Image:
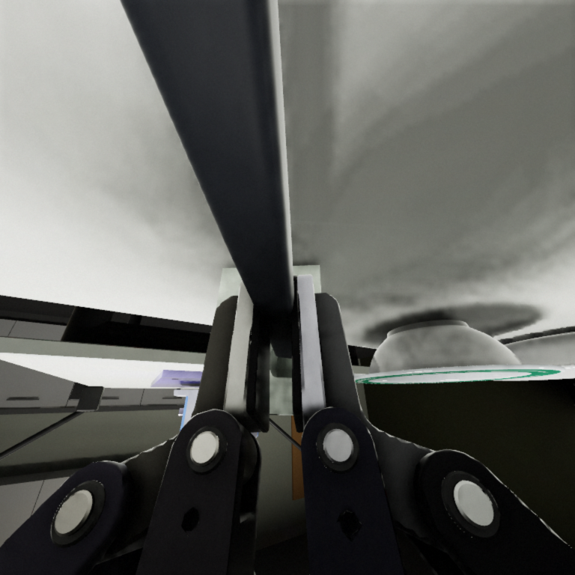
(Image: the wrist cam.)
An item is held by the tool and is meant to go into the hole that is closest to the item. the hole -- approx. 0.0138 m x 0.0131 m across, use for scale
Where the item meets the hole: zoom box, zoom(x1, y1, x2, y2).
zoom(230, 290, 330, 390)
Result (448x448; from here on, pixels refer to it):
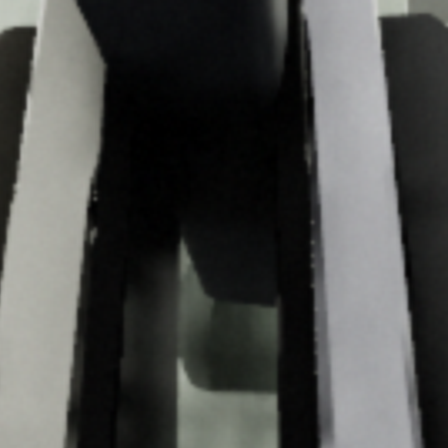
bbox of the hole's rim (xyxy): [180, 251, 323, 393]
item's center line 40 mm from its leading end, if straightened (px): [190, 132]
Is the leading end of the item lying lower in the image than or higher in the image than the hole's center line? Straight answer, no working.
higher
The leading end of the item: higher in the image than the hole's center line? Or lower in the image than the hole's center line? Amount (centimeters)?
higher, 0.50 cm
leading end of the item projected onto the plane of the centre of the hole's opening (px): [253, 267]
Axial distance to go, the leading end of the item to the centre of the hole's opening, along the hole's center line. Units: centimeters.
Hard to tell from nearly end-on: probably 0.00 to 1.20 cm. A look from the side would help.
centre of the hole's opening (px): [251, 320]
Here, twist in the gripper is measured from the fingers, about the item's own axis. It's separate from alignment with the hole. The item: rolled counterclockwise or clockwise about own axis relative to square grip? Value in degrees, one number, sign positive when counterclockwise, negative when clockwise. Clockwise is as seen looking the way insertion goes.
-8
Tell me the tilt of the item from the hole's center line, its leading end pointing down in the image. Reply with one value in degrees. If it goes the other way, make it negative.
5
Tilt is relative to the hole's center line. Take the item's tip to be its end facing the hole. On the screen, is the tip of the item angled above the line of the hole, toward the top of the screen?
No
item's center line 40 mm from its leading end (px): [206, 75]
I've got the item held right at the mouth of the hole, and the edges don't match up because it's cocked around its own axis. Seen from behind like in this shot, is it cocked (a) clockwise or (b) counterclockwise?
a
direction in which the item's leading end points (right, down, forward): [0.07, 0.53, 0.85]
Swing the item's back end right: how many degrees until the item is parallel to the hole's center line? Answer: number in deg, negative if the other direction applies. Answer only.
-1
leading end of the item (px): [251, 262]
